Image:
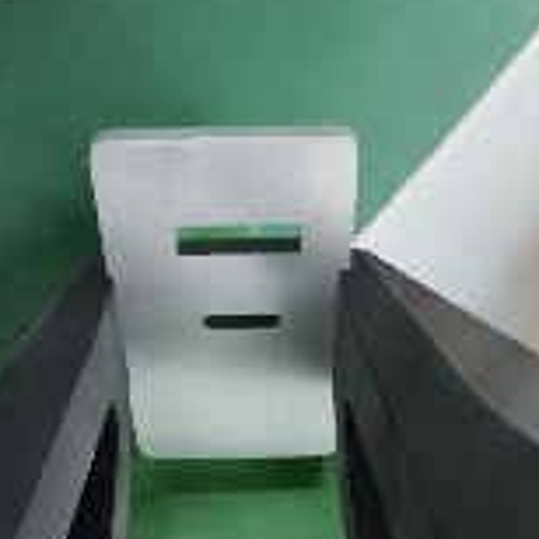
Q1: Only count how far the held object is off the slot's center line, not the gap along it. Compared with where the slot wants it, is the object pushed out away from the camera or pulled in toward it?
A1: Pushed out
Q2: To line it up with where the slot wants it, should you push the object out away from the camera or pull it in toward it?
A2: Pull in
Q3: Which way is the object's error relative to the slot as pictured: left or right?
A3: Right
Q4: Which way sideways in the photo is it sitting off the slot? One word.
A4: right
